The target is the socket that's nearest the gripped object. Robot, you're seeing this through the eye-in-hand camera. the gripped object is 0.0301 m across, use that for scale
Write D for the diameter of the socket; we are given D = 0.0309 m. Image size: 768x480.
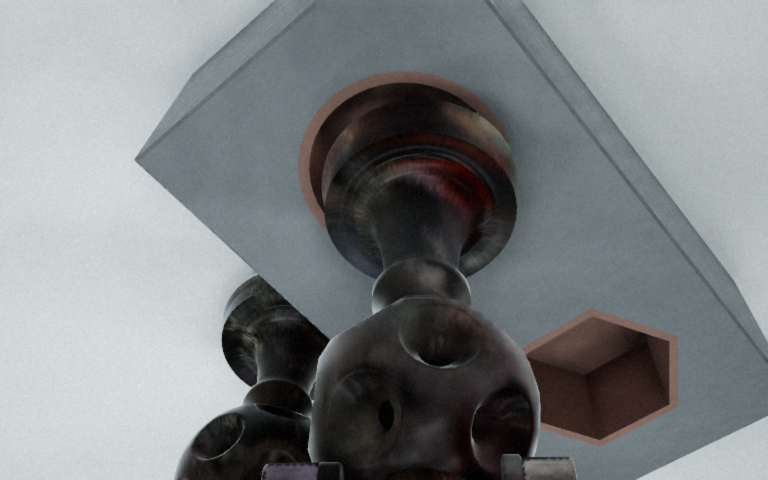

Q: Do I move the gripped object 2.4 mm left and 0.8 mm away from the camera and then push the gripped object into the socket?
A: No. Tilt the gripped object's tail end 6° towards the camera, pivoting on its leading end. Then make that move, and guide it straight in.
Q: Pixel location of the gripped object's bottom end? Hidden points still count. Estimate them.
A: (419, 182)
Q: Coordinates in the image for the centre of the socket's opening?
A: (404, 173)
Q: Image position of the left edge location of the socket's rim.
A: (309, 169)
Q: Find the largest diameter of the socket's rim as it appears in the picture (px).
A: 192
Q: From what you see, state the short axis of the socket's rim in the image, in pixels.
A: 170
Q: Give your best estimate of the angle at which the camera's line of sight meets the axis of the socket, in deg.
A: 27
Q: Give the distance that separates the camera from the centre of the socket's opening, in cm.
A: 13.3 cm
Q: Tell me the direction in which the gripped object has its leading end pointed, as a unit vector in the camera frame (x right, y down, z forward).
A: [0.02, -0.62, 0.79]
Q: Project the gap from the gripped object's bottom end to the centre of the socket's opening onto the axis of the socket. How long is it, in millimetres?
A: 4.2 mm
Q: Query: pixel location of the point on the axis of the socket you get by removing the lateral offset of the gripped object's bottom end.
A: (403, 185)
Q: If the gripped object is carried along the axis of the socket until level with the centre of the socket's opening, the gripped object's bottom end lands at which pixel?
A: (419, 169)
